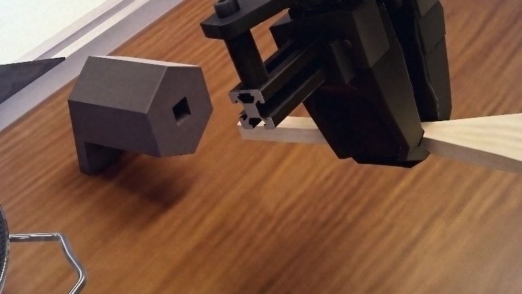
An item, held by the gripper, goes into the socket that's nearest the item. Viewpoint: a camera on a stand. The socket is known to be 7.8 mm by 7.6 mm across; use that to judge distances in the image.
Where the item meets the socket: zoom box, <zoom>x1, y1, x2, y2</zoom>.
<zoom>120, 10, 350, 240</zoom>
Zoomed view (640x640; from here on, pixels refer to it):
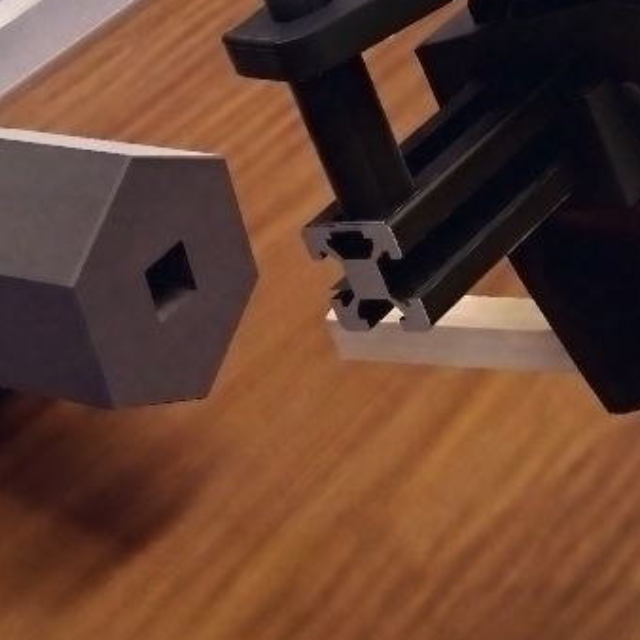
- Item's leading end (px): x=342, y=324
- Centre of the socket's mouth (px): x=171, y=281
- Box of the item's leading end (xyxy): [319, 289, 365, 359]
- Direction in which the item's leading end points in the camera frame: [-0.78, -0.04, 0.63]
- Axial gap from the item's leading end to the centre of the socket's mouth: 25 mm
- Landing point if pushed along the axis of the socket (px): x=184, y=297
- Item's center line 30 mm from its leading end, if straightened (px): x=557, y=361
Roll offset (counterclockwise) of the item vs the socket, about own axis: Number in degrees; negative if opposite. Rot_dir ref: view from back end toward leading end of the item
1
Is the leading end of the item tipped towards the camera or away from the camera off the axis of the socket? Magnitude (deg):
Away, 5°
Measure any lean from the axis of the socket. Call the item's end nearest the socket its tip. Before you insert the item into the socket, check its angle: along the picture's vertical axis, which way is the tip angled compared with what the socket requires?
Down
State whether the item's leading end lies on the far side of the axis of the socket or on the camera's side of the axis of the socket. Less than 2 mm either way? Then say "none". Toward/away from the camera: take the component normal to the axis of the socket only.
Far side
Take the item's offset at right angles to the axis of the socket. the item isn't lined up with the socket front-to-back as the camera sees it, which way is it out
back, away from the camera
